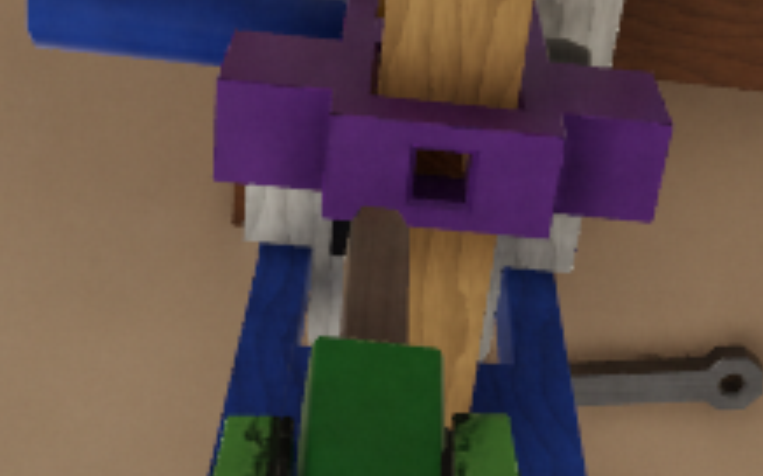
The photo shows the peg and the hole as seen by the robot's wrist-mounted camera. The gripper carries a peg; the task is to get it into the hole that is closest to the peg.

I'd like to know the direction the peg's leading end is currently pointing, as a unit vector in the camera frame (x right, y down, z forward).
[-0.01, -0.70, 0.72]
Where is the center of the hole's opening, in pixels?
[441, 178]
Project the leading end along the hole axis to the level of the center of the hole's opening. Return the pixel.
[382, 160]
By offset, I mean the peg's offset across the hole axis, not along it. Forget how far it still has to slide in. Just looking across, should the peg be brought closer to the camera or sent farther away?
farther away
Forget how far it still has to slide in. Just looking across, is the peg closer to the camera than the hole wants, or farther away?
closer
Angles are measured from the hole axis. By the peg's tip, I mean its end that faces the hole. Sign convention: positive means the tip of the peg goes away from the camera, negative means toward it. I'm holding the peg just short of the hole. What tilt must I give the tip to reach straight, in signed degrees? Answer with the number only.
15
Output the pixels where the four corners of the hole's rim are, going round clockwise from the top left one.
[414, 148], [475, 154], [468, 208], [408, 202]
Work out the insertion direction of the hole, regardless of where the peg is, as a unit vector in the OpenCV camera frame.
[-0.01, -0.48, 0.88]
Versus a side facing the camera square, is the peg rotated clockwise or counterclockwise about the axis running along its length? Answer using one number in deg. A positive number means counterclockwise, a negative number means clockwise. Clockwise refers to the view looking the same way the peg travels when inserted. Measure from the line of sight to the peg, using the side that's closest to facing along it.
-6
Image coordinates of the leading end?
[377, 219]
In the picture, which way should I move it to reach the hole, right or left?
right
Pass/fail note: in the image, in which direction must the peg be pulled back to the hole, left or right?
Right
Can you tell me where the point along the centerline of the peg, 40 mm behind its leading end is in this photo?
[368, 454]
